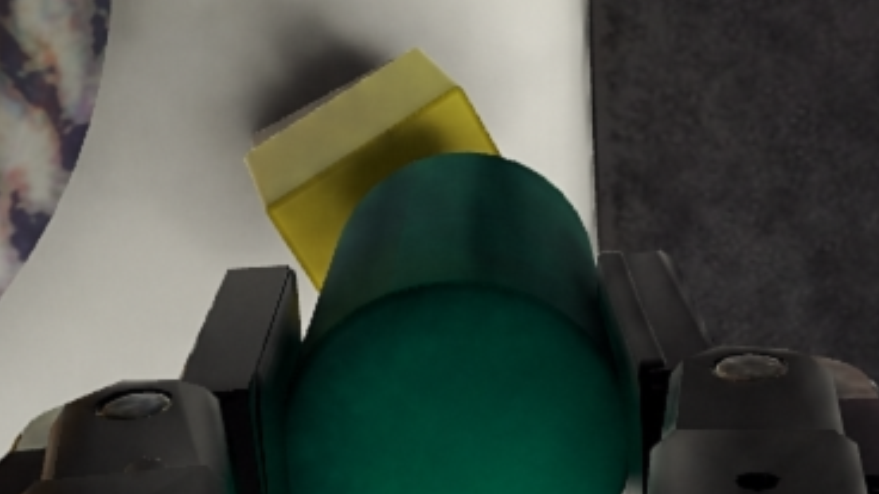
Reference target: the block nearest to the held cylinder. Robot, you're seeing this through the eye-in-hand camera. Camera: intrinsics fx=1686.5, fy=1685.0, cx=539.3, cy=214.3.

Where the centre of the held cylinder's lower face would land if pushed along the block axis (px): [419, 225]
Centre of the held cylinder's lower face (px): [463, 277]

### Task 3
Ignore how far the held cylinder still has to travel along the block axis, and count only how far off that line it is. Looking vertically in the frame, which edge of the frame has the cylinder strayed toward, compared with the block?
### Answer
The top edge

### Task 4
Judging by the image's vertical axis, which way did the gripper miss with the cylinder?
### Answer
Up
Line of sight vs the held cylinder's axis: 16.8°
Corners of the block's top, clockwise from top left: [262, 204], [462, 83], [566, 269], [377, 387]
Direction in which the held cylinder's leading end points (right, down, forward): [-0.04, -0.25, 0.97]

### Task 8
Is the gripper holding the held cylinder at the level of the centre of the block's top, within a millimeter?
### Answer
No
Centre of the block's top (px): [419, 238]
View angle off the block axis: 20.5°
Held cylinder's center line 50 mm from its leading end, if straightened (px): [602, 438]

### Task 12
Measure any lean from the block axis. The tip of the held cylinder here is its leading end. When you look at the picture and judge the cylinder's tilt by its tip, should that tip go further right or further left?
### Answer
The tip should go further left.

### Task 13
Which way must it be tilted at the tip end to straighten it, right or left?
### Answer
left
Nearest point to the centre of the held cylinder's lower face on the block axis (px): [463, 290]
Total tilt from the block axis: 14.4°
